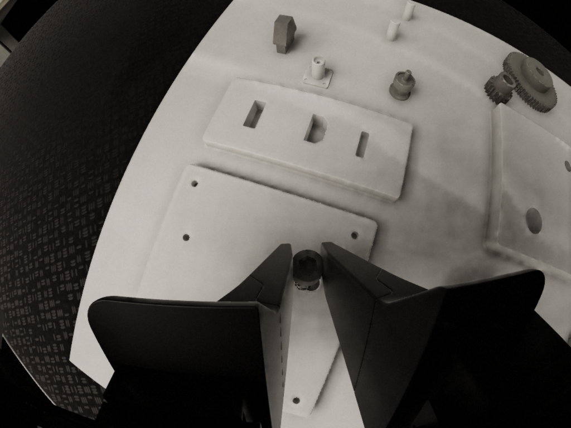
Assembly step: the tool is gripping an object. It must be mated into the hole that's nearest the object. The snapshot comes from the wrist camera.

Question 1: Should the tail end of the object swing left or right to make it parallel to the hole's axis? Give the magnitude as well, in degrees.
left, 4 degrees
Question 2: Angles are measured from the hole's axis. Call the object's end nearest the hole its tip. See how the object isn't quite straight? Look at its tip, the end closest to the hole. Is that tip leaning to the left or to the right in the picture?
Left
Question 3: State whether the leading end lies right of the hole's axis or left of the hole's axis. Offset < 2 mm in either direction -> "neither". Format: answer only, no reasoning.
left
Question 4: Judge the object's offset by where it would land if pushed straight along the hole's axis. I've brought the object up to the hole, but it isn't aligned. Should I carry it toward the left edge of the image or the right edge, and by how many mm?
The right edge, 4 mm
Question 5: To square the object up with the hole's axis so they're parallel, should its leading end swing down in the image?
no
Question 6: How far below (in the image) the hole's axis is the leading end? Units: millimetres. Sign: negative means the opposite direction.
-1
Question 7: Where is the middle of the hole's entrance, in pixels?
[311, 282]
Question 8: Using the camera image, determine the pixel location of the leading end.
[302, 281]
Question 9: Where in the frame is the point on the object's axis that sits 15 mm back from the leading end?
[305, 274]
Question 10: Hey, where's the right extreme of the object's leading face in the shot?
[311, 282]
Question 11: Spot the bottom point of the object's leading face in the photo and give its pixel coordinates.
[302, 290]
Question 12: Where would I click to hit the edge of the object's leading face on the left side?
[293, 281]
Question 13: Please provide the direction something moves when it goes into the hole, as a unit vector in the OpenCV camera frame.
[0.06, 0.23, 0.97]
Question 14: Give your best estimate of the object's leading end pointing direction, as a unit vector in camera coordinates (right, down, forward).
[-0.01, 0.45, 0.89]
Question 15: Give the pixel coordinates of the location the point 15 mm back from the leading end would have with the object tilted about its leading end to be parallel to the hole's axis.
[302, 282]
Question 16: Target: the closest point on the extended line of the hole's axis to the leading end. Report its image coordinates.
[312, 283]
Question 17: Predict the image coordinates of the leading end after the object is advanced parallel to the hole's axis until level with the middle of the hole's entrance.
[302, 281]
